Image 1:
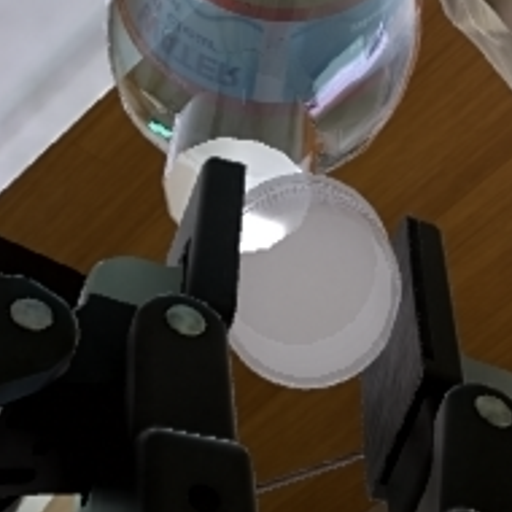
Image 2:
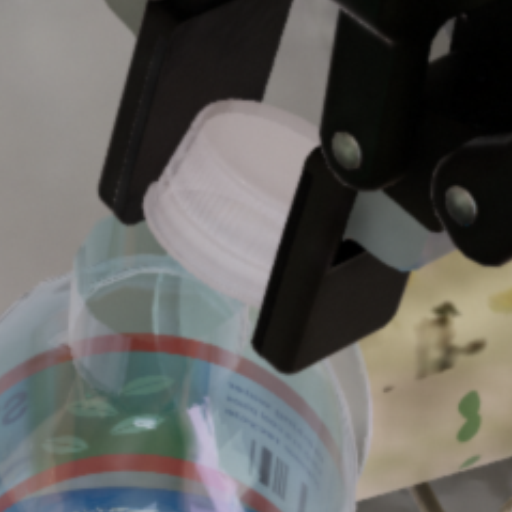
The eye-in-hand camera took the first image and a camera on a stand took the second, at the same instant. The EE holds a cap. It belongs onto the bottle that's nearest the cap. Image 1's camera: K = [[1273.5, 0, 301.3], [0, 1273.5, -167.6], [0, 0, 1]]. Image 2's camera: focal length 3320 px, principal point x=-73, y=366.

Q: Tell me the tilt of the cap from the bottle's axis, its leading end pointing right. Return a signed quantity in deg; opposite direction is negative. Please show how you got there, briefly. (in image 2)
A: Leading end at x=239, y=245
10 mm back along its center line: x=274, y=187
If it were straight, that would be at x=243, y=199
The difference has a component of 29.5 px right
At about 7.71 px/mm, that's 29.5 / 7.71 = 3.8 mm
Its tail end leans asin(3.8 / 10) = 22° that way, so its leading end points left
Answer: -22
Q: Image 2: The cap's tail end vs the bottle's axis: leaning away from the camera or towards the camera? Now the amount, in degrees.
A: Away, 23 degrees
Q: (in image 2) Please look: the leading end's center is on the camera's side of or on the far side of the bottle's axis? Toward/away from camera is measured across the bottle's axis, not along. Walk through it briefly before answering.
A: Image 2: leading end at x=239, y=245, bottle at x=162, y=270
Image 1: leading end at x=299, y=265, bottle at x=236, y=196
Let g be the gap along the axis, d the offset away from image 2's camera, and s the offset to the right in image 2
s ≈ 10.0 mm
In image 2 it looks 4.0 mm out along the axis: 0.6 g + 0.8 d - 0.01 s = 4.0
In image 1 it looks 8.7 mm out along the axis: 0.69 g - 0.59 d - 0.42 s = 8.7
Solving: g = 14.1 mm, d = -5.4 mm
Answer: Camera's side
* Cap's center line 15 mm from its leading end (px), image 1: x=311, y=297
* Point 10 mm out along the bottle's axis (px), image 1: x=229, y=241
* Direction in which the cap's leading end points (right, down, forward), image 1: [-0.12, 0.04, 0.99]
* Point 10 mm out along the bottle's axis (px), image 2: x=165, y=226
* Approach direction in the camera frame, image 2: [0.02, 0.58, 0.82]
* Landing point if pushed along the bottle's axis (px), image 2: x=233, y=308
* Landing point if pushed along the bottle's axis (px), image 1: x=306, y=200
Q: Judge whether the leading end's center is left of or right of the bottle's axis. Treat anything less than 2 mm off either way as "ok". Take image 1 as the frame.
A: Right
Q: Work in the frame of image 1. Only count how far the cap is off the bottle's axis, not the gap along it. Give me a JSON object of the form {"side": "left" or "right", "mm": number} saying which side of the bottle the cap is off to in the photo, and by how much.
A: {"side": "right", "mm": 11.4}
